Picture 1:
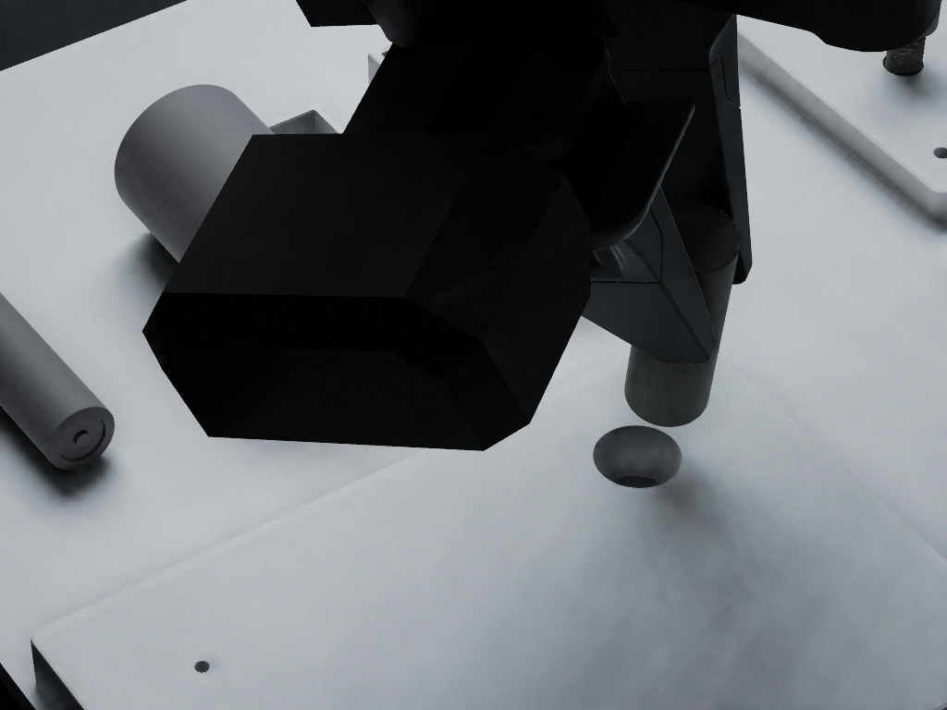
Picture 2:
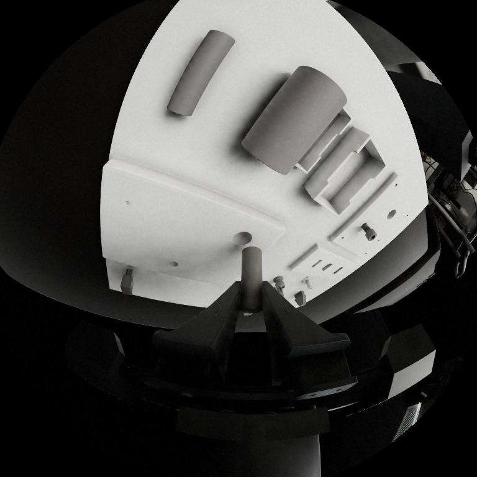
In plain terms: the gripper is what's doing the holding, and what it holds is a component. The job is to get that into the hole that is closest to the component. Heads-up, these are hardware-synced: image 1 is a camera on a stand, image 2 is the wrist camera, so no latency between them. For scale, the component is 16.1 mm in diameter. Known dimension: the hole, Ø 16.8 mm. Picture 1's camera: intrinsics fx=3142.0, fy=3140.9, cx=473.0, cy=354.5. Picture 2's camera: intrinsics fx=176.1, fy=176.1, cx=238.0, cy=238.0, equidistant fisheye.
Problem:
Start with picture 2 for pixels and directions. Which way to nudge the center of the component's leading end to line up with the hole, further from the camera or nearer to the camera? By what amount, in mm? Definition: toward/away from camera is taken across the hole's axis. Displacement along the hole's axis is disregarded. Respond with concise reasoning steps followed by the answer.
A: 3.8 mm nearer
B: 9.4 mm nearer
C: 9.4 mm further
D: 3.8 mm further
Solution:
Picture 2: leading end at (252,251), hole at (242,238)
Picture 1: leading end at (666,393), hole at (637,456)
Let g be the gap along the axis, d the offset away from picture 2's camera, and s the offset to the right in picture 2
s ≈ 5.7 mm
In picture 2 it looks 11.6 mm out along the axis: 0.75 g + 0.66 d - 0.02 s = 11.6
In picture 1 it looks 4.7 mm across the axis (right is positive): 0.99 d + 0.17 s = 4.7
Solving: g = 12.3 mm, d = 3.8 mm
Answer: A
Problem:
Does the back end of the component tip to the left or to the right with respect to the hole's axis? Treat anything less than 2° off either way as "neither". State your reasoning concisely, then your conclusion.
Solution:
Leading end at (252,251)
30 mm back along its center line: (251,286)
If it were straight, that would be at (259,283)
The difference has a component of 8.0 px to the left
At about 1.37 px/mm, that's 8.0 / 1.37 = 5.8 mm
Its back end leans asin(5.8 / 30) = 11° that way, so its leading end points to the right
Answer: left
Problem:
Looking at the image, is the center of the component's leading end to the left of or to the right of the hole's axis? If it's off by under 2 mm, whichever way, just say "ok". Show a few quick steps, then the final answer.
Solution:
Leading end at (252,251), hole at (242,238)
Gap along the axis ≈ 12.2 mm
Pushed straight in, it lands at (249,240)
Its miss has a component of 6.7 px to the right
Scale that way ≈ 1.17 px/mm
Offset = 6.7 / 1.17 = 5.7 mm
Answer: right
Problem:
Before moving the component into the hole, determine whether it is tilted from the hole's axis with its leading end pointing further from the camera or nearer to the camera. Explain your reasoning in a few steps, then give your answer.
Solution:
Leading end at (252,251)
30 mm back along its center line: (251,286)
If it were straight, that would be at (259,283)
The difference has a component of 1.7 px further from the camera
At about 0.59 px/mm, that's 1.7 / 0.59 = 2.9 mm
Its back end leans asin(2.9 / 30) = 6° that way, so its leading end points nearer to the camera
Answer: nearer
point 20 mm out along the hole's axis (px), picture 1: (642,379)
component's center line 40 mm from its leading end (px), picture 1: (689,267)
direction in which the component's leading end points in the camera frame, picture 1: [-0.05, 0.57, 0.82]
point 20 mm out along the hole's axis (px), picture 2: (246,257)
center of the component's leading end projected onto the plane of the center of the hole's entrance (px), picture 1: (663,439)
